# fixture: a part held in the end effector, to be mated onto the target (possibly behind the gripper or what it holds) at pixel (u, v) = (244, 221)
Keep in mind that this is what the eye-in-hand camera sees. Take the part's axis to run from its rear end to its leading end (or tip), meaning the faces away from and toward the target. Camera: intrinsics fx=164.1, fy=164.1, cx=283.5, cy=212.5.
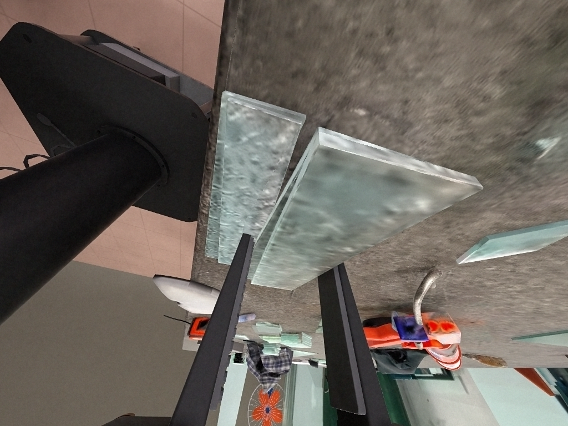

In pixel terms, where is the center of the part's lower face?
(284, 251)
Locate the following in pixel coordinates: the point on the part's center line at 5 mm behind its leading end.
(283, 259)
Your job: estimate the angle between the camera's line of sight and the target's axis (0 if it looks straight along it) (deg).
50
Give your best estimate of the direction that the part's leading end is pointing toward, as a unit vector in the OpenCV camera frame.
[0.10, -0.82, 0.56]
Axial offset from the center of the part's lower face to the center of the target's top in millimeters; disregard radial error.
28.3 mm
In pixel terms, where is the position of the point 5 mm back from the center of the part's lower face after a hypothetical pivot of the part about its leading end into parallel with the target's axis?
(284, 259)
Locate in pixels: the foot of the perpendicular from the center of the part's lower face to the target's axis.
(233, 253)
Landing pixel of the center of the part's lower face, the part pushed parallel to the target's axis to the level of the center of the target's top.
(287, 218)
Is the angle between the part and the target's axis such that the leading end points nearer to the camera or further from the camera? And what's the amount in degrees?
11° nearer
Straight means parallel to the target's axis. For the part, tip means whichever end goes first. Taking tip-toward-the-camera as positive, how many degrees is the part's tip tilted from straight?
11 degrees
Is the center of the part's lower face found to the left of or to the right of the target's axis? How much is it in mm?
31.0 mm right
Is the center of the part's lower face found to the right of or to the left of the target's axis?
right
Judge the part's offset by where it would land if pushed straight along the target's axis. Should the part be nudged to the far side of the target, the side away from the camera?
Yes
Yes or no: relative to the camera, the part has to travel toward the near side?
No
